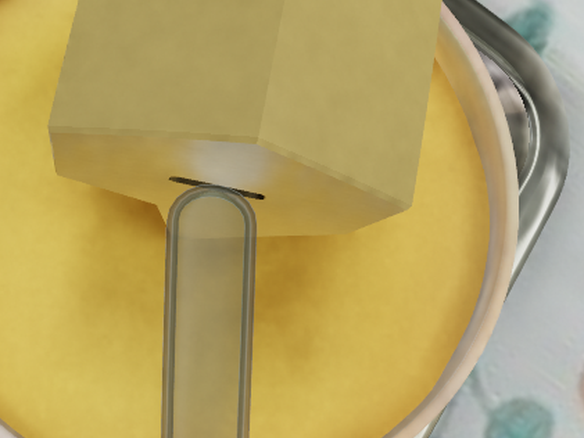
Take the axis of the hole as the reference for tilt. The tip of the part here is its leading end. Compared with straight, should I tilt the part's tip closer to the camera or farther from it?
Closer to the camera.
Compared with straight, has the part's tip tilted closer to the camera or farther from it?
Farther from the camera.
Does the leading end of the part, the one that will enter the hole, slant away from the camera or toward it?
away
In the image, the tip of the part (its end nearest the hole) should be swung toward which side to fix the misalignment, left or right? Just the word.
right
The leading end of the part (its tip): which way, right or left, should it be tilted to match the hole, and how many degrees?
Right, 8°
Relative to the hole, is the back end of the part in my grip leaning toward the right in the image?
Yes
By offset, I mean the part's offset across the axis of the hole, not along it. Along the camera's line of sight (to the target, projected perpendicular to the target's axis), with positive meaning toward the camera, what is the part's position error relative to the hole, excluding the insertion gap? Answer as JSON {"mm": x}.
{"mm": 2.5}
